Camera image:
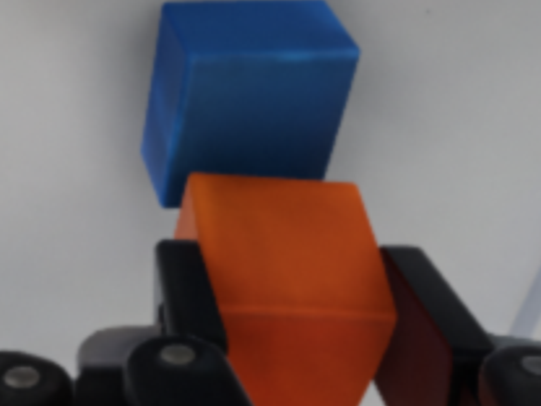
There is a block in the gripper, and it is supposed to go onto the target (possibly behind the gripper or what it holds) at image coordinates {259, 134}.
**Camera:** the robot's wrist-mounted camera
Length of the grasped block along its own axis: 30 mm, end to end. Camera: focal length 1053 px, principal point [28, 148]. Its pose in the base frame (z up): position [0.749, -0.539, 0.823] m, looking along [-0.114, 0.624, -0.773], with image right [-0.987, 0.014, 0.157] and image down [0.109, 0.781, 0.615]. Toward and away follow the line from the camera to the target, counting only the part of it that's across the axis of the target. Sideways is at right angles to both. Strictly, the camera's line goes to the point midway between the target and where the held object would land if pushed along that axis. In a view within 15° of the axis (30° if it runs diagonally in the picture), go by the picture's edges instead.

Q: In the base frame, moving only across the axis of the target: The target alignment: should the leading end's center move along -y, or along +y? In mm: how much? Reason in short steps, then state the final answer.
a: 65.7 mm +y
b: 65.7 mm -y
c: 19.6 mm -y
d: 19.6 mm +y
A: Move right ≈ 8.5 mm, along [-0.90, -0.44, 0.00]
Move farther from the camera ≈ -17.6 mm, along [-0.44, 0.90, 0.00]
y: 8.5 × -0.44 + -17.6 × 0.9 = -19.6 mm
Answer: c

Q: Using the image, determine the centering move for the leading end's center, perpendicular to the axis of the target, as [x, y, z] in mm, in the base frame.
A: [0.1, -19.5, 0.0]

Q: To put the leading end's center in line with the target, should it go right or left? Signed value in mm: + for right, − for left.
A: 8.5

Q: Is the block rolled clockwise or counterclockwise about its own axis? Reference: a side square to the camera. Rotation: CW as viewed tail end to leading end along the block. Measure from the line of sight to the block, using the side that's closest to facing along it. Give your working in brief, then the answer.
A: Across its leading end, its midline runs from [173, 231] to [334, 241]
Square to the camera, that would run from [173, 251] to [337, 220]
So it's rolled about 21° clockwise
Answer: clockwise

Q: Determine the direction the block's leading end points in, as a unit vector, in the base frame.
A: [-0.16, -0.04, -0.99]

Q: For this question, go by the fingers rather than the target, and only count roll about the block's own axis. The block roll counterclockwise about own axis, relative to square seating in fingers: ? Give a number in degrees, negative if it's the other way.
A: -5

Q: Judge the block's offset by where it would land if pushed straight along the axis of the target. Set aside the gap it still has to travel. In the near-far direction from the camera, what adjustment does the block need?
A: Move it nearer the camera.

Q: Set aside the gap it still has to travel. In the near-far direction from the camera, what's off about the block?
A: It's too far from the camera.

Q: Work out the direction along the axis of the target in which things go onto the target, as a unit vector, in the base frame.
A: [0.00, 0.00, -1.00]

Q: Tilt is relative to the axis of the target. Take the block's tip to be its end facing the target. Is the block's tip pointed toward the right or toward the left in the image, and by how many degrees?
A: Toward the right, 9°

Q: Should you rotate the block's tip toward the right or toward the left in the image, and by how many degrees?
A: Toward the left, 9°

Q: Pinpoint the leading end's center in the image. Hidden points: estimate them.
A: [254, 236]

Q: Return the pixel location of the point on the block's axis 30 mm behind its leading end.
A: [284, 375]

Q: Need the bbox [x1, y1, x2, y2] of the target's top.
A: [160, 48, 367, 213]

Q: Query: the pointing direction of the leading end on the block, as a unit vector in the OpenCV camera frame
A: [0.01, -0.66, 0.76]

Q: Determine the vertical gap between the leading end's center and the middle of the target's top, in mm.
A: 4.3 mm

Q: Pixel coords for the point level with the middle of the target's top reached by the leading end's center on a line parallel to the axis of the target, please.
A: [246, 220]

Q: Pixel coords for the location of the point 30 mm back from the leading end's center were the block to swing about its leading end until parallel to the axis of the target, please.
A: [316, 367]

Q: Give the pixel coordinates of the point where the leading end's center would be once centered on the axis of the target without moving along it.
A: [267, 150]

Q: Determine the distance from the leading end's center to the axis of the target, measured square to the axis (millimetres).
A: 19.5 mm
